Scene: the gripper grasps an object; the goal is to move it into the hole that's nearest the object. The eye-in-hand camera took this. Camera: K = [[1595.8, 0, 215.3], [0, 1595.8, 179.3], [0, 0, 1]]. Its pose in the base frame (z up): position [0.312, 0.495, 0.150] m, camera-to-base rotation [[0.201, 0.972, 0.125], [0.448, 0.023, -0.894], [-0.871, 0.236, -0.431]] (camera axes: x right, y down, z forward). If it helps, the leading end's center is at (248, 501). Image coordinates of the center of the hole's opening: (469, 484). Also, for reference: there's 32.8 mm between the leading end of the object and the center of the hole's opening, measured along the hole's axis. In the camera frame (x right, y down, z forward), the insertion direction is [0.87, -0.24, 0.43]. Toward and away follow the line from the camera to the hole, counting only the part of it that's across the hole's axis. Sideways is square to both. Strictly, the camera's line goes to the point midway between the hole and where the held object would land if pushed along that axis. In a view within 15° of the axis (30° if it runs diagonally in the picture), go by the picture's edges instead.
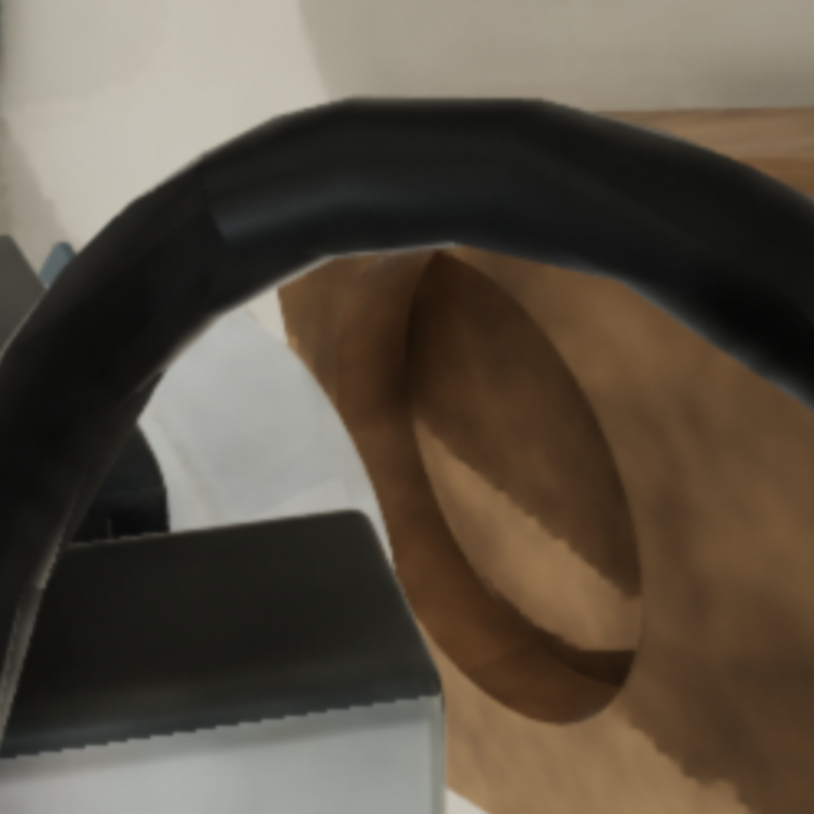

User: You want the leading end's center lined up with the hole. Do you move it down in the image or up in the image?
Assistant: Down

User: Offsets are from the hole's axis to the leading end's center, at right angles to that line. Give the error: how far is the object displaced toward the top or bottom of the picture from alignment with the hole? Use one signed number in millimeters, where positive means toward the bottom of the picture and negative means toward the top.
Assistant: -7.5 mm

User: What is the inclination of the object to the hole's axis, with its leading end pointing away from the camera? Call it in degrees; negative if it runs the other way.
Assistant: 6

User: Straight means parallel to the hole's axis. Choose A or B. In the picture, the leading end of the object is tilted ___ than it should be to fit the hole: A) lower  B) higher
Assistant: B

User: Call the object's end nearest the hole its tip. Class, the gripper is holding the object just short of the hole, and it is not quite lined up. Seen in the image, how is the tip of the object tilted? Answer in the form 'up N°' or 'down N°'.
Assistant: up 4°

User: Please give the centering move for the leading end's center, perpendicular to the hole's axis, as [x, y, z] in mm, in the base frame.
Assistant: [9.9, -4.7, 0.0]

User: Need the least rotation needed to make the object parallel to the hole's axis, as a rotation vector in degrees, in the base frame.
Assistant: [7, -1, 0]

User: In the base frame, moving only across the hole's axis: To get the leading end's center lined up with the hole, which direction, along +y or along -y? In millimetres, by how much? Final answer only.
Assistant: -y, 4.7 mm

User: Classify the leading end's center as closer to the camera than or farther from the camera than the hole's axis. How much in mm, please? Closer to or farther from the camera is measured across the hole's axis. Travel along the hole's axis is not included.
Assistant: Closer, 8.0 mm

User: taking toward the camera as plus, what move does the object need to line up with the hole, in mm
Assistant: -8.0 mm

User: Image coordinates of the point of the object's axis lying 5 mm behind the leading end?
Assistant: (213, 518)

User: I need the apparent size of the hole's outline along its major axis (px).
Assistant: 506 px

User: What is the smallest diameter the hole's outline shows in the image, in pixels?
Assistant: 252 px

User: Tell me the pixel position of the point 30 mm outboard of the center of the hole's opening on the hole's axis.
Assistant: (267, 564)

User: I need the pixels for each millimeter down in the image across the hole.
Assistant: 8.1

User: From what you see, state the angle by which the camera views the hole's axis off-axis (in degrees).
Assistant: 59°

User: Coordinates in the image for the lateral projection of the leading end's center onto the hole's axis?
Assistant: (246, 572)

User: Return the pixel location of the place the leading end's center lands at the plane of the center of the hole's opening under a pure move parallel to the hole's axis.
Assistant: (477, 416)
